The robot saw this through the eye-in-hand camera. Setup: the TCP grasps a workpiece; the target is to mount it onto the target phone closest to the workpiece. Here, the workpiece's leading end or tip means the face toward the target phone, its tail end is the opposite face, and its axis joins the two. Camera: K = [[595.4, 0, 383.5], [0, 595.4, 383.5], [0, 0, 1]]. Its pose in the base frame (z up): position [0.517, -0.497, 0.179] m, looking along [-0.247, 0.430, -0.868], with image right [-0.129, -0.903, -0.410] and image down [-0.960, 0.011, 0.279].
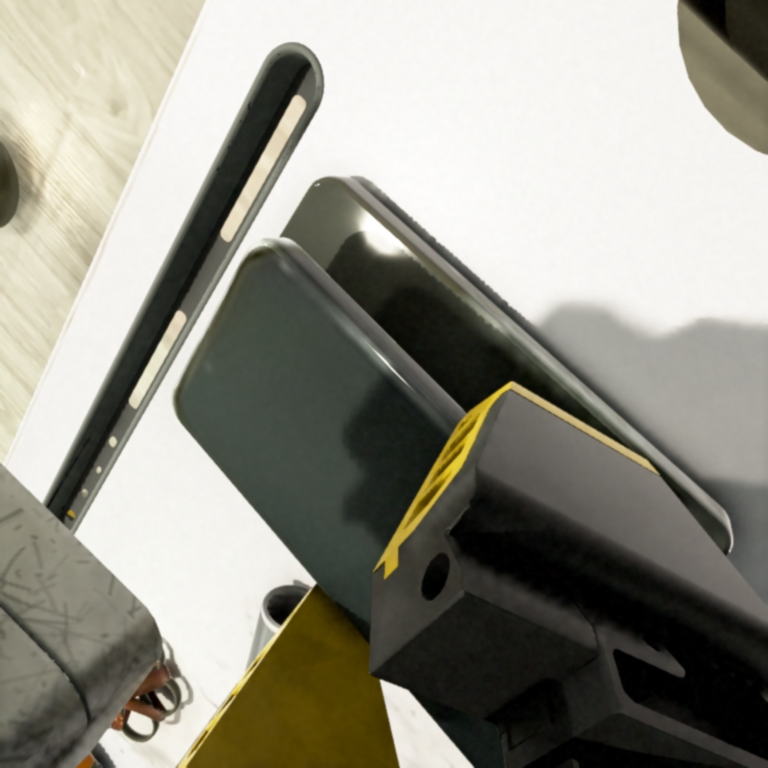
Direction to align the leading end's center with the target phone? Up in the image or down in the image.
up
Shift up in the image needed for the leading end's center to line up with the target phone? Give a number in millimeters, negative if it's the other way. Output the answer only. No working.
9.3
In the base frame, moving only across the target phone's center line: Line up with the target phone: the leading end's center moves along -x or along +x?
+x
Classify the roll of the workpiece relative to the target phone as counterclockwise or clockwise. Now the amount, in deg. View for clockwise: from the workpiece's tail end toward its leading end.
0°
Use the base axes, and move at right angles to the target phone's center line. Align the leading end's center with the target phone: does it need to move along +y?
no
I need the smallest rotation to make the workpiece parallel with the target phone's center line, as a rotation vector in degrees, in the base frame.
[5, -3, 0]
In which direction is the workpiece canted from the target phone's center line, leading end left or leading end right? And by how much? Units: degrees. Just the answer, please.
right, 5°
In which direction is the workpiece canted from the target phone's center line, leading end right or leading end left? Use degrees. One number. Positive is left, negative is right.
-5
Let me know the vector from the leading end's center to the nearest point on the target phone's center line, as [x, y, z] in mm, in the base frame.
[9.2, -1.2, 0.0]
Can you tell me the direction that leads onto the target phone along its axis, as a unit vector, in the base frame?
[0.00, 0.00, -1.00]
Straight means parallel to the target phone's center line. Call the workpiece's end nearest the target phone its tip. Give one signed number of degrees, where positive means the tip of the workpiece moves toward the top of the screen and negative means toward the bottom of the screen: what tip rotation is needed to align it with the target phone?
2
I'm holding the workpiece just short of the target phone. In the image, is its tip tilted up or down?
Down
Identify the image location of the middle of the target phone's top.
(438, 431)
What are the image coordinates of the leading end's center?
(399, 503)
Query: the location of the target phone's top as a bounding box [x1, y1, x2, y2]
[210, 162, 747, 675]
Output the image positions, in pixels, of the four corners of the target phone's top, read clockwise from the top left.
(320, 162), (747, 544), (544, 675), (210, 347)
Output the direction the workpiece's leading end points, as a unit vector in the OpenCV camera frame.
[0.49, -0.23, 0.84]
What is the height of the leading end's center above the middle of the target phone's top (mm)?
32.3 mm
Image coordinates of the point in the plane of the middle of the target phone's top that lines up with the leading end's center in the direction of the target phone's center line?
(437, 458)
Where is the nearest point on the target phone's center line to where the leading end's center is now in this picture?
(398, 472)
